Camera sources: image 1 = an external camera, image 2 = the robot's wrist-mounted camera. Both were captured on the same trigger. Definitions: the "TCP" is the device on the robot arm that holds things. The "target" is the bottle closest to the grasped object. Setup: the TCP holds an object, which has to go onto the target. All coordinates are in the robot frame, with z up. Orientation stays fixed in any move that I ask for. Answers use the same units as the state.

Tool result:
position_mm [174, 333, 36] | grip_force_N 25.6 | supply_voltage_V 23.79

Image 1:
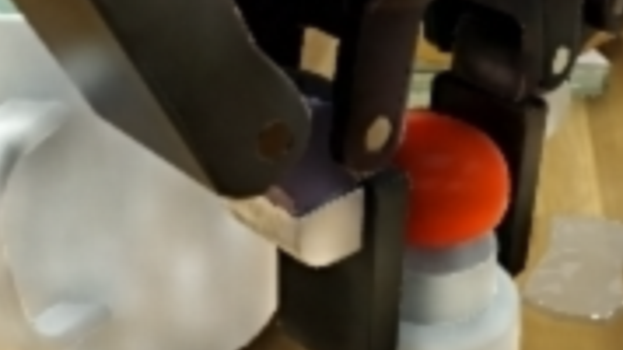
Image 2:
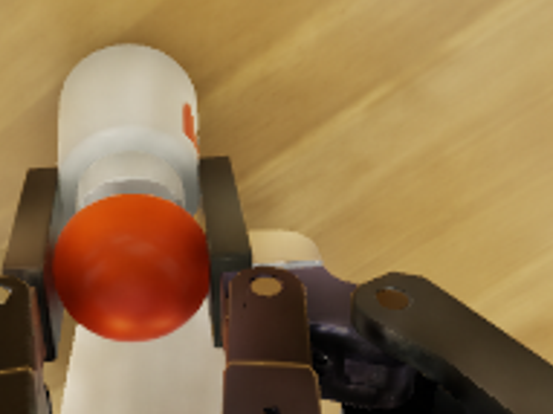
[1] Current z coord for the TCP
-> 36 mm

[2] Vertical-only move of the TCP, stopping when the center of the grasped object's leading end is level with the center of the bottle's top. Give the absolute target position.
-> [174, 333, 29]
